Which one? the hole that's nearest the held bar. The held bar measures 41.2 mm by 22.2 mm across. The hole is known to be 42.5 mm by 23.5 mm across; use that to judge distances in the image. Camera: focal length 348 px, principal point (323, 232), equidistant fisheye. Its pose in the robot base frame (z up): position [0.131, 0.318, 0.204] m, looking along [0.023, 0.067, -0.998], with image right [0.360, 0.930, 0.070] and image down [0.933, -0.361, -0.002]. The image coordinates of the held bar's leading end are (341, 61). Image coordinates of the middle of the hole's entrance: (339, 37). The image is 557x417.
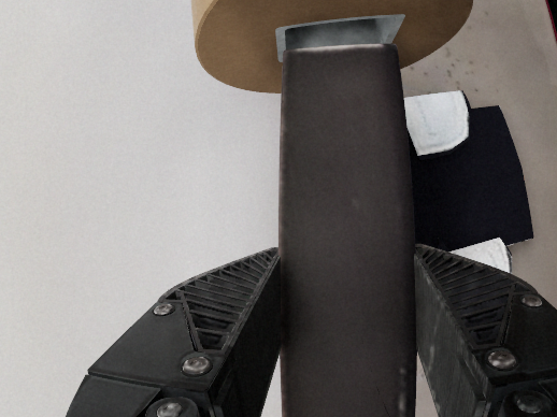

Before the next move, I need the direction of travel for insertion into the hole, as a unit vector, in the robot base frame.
[-0.99, 0.16, 0.00]
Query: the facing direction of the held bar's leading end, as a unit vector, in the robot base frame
[-0.93, 0.35, -0.13]
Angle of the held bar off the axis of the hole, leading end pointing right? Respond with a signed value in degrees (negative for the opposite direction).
10
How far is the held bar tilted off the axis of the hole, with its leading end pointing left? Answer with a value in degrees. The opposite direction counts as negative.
-10
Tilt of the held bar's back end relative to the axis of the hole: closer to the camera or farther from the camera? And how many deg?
closer, 10°
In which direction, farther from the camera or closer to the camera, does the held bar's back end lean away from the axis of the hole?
closer
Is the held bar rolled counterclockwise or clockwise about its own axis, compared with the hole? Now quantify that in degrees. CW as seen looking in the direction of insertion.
counterclockwise, 10°
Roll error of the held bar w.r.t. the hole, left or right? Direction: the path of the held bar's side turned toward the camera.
left
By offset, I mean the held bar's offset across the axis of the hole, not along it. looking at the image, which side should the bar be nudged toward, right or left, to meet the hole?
right
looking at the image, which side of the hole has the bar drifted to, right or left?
left
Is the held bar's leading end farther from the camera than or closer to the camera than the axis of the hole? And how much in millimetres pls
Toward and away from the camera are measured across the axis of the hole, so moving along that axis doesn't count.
closer, 0.3 mm
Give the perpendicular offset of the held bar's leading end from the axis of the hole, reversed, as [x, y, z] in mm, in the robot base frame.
[0.3, 1.6, 0.1]
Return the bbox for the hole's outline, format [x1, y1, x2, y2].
[284, 17, 397, 59]
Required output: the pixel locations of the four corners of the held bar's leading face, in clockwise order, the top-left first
(282, 48), (397, 41), (393, 74), (293, 79)
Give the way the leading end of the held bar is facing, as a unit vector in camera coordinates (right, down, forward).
[-0.01, -0.99, 0.13]
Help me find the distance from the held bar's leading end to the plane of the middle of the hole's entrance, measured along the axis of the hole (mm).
11.0 mm
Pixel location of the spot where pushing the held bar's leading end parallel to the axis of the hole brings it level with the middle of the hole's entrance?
(335, 37)
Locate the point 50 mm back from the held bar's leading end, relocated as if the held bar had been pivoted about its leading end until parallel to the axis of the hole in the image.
(371, 185)
